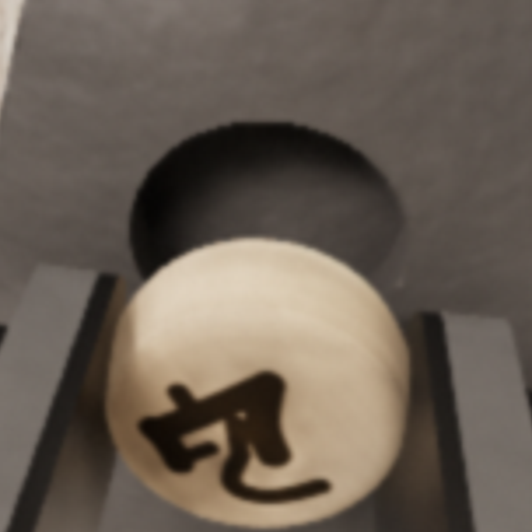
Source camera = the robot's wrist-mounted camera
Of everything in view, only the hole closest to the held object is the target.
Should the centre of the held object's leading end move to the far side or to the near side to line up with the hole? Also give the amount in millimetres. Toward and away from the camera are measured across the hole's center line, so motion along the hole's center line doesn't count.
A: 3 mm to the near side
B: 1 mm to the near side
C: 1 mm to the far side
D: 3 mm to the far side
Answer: A
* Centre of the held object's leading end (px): [259, 344]
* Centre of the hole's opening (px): [265, 244]
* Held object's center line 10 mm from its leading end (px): [252, 424]
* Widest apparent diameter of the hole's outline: 278 px
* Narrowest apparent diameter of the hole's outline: 226 px
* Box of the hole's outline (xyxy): [129, 121, 407, 349]
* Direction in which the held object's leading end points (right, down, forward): [0.13, -0.58, 0.80]
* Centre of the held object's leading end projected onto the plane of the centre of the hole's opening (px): [269, 266]
